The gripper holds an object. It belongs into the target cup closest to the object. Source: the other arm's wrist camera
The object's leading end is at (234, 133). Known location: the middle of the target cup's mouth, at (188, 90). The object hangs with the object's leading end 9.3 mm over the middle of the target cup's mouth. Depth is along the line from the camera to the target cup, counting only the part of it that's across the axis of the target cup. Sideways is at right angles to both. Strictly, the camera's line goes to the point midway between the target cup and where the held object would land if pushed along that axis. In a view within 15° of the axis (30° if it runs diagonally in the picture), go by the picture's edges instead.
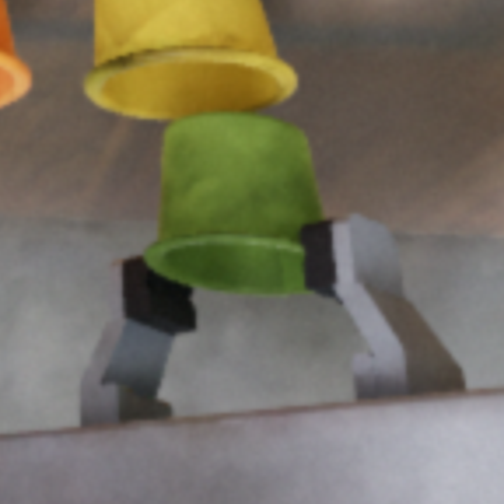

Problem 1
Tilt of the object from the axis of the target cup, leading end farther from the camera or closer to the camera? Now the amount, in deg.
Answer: Farther, 3°

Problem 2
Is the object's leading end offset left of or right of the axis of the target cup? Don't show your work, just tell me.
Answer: Right

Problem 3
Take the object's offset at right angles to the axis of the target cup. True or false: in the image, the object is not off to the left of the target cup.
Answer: True

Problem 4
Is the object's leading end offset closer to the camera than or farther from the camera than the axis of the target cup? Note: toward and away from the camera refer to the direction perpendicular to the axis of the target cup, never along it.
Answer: Farther
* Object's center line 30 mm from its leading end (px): (242, 241)
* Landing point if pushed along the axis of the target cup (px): (228, 101)
